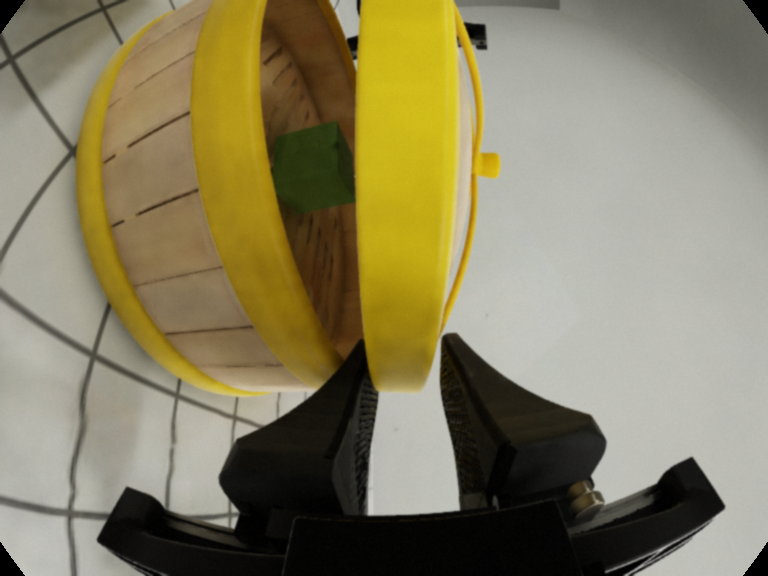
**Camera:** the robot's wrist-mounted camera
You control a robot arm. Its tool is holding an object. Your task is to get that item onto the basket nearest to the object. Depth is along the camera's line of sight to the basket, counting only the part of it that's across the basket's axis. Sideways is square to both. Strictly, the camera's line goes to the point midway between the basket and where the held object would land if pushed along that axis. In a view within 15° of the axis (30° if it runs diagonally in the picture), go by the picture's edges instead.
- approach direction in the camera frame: [-0.98, 0.12, 0.14]

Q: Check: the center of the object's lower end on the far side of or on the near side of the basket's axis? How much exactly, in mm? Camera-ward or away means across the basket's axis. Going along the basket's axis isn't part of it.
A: Unclear from this view: somewhere between 13.0 mm to the near side and 0.0 mm. I'd look again from closer, or from another side.

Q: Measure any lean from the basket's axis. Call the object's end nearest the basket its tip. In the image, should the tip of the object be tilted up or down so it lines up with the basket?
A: down

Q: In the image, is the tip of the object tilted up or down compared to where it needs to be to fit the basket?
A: up
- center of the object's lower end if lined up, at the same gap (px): [395, 161]
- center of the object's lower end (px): [394, 159]
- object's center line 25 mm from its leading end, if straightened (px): [443, 153]
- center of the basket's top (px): [357, 168]
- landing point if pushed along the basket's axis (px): [356, 166]
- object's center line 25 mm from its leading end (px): [444, 161]
